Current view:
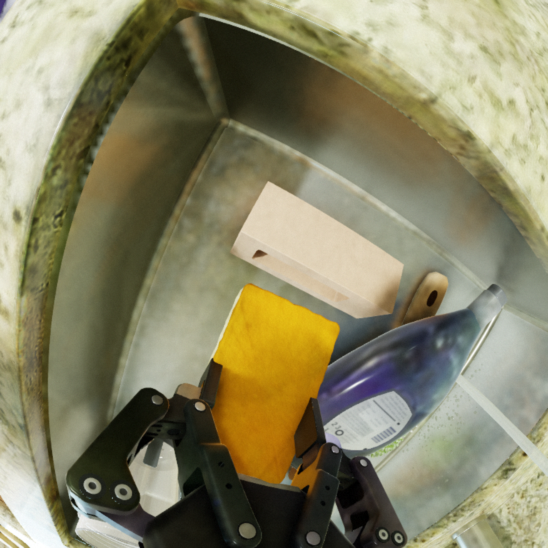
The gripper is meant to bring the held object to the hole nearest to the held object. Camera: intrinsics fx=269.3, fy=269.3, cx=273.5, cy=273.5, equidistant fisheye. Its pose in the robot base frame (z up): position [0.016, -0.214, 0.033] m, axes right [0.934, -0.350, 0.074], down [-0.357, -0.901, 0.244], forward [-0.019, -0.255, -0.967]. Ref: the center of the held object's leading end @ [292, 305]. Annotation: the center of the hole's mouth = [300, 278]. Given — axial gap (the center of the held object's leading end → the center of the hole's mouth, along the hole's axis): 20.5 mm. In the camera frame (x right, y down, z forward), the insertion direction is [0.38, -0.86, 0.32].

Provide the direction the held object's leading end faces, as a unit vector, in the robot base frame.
[0.64, 0.57, -0.52]
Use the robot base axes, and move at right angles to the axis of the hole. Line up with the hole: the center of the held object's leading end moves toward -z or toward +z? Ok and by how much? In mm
2.9 mm -z
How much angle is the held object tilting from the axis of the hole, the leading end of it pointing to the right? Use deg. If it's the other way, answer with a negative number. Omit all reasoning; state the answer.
-2
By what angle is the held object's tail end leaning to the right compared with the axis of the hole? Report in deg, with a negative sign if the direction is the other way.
+2
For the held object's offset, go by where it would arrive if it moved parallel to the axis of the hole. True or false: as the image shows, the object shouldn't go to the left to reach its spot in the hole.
False
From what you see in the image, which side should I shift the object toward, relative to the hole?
The left
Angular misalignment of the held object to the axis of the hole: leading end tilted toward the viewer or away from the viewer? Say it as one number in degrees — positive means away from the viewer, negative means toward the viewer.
+1
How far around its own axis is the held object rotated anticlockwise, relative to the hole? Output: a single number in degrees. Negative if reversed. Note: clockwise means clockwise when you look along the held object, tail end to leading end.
-2
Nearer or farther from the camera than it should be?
nearer
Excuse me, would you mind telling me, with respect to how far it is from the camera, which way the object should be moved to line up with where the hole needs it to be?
Farther from the camera
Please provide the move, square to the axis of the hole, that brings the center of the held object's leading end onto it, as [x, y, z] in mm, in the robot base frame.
[-1.8, -0.4, -2.9]
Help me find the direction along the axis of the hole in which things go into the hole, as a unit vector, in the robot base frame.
[0.66, 0.56, -0.50]
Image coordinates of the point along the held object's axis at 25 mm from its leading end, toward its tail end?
[279, 341]
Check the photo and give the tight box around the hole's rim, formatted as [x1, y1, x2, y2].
[250, 248, 350, 302]
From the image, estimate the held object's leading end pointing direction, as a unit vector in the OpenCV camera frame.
[0.35, -0.87, 0.34]
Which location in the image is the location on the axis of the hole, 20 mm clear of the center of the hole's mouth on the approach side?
[289, 304]
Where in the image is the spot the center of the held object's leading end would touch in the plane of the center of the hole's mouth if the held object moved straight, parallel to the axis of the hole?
[303, 277]
